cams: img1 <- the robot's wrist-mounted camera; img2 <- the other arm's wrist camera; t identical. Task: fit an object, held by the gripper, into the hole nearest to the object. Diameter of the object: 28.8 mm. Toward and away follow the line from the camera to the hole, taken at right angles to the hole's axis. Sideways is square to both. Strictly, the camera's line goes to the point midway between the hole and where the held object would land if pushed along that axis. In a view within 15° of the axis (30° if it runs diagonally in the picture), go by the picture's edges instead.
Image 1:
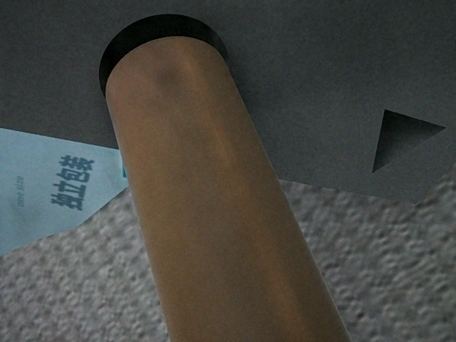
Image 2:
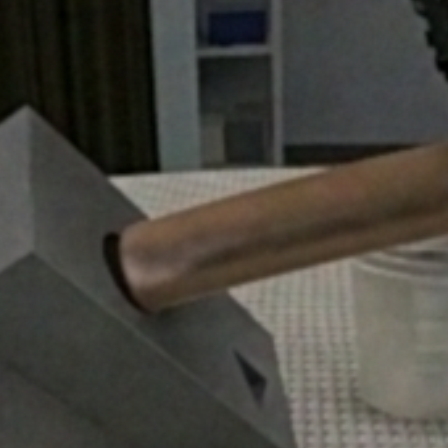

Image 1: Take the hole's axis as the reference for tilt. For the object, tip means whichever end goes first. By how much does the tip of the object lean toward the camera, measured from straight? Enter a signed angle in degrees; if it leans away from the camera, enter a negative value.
12°

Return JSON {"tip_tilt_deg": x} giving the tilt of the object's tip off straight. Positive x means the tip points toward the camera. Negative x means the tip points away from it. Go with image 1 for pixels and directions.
{"tip_tilt_deg": 12}

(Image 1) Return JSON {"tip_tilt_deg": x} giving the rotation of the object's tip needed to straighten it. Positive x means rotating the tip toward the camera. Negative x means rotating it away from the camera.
{"tip_tilt_deg": -12}

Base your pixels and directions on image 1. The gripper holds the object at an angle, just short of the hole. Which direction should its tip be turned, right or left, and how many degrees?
Right, 3 degrees

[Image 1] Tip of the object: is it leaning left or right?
Left.
